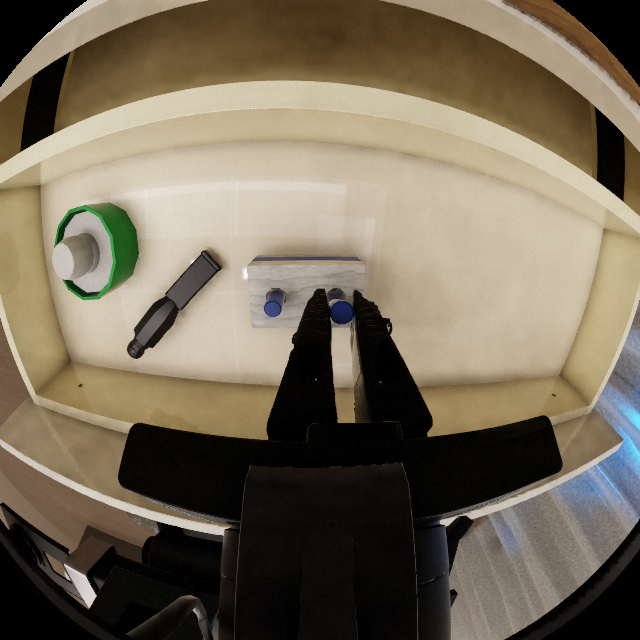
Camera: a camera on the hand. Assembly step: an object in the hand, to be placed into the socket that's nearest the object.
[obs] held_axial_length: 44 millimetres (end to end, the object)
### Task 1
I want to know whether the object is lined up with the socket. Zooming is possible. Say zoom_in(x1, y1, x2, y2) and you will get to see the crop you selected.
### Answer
zoom_in(270, 260, 370, 360)
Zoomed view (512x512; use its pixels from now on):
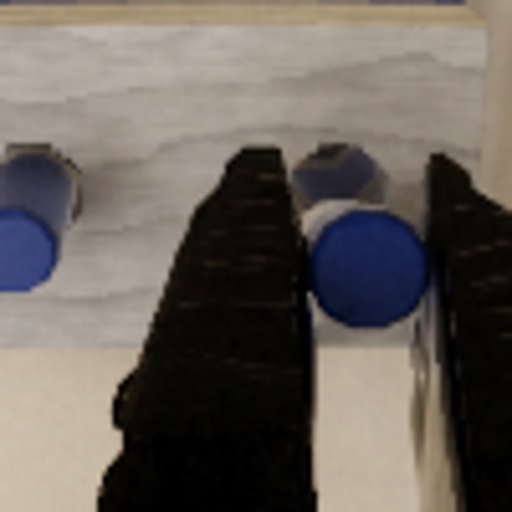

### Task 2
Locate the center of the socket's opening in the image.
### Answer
(338, 192)

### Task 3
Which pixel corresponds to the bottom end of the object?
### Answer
(336, 243)

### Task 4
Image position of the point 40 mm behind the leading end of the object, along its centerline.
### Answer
(365, 266)

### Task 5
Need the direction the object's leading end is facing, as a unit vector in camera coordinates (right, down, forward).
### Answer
[0.00, -0.09, 1.00]

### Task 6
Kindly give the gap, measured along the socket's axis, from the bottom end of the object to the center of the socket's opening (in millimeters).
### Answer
6.7 mm

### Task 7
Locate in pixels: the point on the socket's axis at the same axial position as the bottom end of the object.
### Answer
(345, 214)

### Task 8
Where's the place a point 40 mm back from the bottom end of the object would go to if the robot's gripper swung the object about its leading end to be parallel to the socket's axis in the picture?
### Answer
(386, 436)

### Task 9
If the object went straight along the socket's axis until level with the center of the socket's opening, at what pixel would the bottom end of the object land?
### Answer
(330, 220)

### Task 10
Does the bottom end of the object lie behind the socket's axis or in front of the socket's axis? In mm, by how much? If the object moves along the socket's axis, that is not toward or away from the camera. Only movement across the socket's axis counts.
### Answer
behind, 2.8 mm

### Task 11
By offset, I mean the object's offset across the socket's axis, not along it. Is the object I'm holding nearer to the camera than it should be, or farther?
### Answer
It's farther than it should be.

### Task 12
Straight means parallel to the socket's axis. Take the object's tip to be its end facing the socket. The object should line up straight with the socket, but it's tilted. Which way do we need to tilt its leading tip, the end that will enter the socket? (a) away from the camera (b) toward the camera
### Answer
b

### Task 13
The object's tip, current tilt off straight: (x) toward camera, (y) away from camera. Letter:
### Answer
y
